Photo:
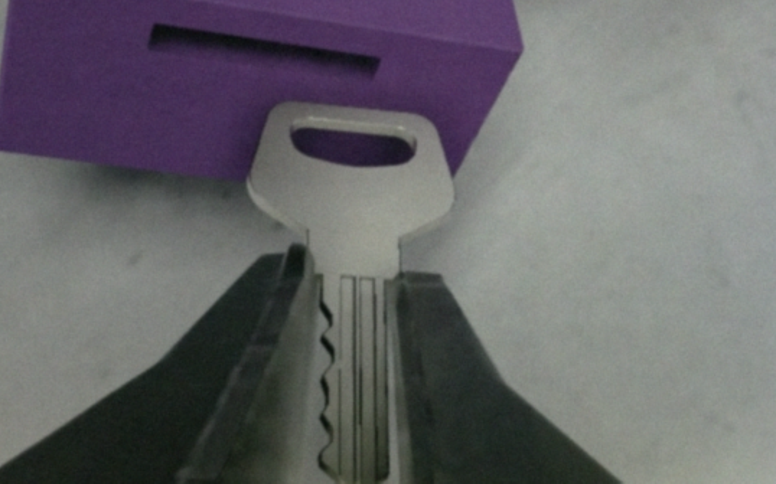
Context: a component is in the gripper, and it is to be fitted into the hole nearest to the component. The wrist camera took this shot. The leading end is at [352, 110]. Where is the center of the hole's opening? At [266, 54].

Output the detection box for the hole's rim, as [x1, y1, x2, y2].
[147, 23, 382, 83]
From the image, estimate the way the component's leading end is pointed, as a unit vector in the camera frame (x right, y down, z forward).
[0.00, -0.78, 0.62]
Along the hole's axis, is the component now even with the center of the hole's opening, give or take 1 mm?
Yes
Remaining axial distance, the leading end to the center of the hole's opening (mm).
1.0 mm
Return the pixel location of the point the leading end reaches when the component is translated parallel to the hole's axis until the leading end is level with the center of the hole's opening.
[351, 104]
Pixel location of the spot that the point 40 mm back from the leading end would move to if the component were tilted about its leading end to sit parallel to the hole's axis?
[380, 388]
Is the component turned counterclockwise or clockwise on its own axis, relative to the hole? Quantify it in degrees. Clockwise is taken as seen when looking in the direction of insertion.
Counterclockwise, 7 degrees
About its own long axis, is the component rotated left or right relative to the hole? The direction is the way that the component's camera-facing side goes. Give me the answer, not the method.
Left
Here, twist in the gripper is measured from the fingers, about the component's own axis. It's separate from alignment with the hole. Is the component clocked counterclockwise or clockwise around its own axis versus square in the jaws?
Clockwise
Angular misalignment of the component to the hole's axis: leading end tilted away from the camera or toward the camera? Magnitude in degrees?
Toward, 2 degrees
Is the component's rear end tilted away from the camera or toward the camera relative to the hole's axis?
Away
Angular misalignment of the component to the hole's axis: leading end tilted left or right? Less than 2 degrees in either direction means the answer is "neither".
Right
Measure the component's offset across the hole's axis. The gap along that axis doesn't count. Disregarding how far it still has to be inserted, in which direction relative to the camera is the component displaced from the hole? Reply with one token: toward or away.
away
